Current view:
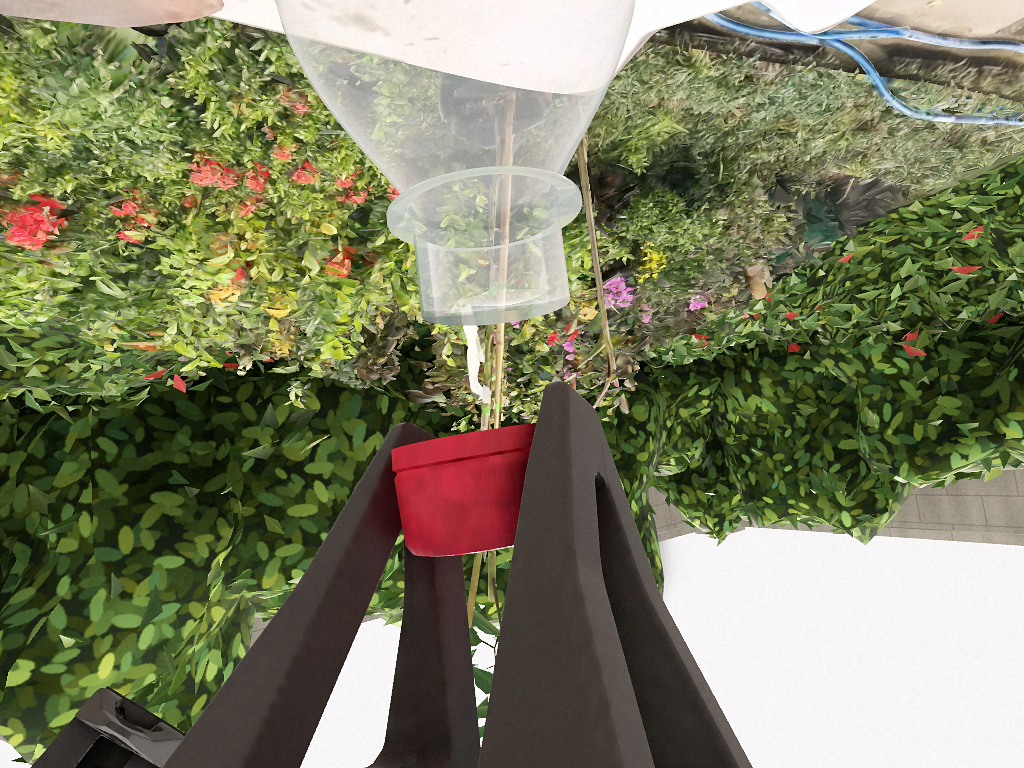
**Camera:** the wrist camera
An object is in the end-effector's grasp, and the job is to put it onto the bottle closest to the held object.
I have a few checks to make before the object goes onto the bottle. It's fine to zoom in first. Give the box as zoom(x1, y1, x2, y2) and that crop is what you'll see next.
zoom(320, 230, 680, 590)
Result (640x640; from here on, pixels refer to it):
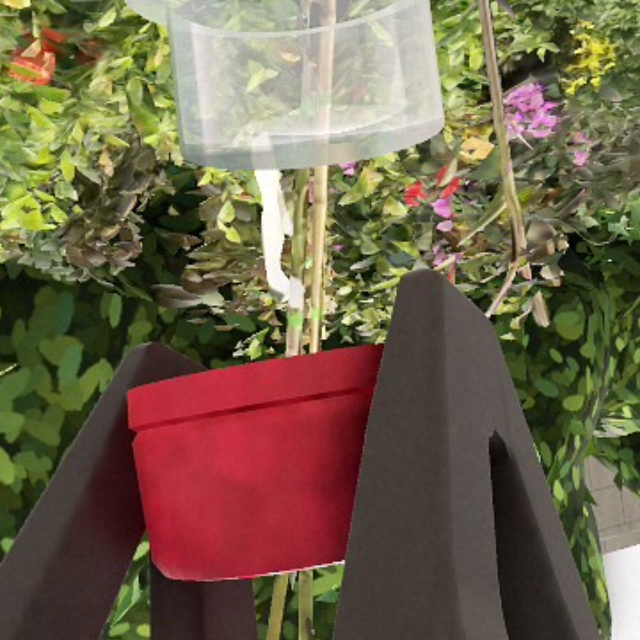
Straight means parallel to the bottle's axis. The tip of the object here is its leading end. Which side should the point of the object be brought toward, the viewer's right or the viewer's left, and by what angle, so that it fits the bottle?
The viewer's right, 3°
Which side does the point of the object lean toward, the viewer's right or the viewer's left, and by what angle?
The viewer's left, 3°
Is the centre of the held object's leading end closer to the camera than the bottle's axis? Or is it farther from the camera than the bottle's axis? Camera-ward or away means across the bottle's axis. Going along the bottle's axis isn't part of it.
Farther
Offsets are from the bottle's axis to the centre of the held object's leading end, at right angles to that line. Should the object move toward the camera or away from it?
toward
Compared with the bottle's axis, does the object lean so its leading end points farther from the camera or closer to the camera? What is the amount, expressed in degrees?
Farther, 2 degrees
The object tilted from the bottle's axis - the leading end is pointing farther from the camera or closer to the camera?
Farther
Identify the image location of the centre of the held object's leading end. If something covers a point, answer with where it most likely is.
[286, 366]
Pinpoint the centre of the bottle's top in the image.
[313, 140]
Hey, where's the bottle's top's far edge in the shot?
[313, 167]
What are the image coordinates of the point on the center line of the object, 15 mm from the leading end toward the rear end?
[310, 517]
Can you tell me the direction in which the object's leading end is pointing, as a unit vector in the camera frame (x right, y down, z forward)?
[-0.17, -0.98, 0.13]
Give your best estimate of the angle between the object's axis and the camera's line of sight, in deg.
87 degrees
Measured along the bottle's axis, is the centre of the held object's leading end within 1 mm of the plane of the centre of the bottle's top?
No
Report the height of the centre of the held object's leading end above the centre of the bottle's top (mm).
20.7 mm
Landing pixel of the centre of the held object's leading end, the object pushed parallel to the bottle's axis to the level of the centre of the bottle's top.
[263, 164]
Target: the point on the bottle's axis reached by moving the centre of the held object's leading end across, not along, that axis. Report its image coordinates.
[339, 359]
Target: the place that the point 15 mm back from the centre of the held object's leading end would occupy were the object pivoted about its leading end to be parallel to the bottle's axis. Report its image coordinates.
[303, 518]
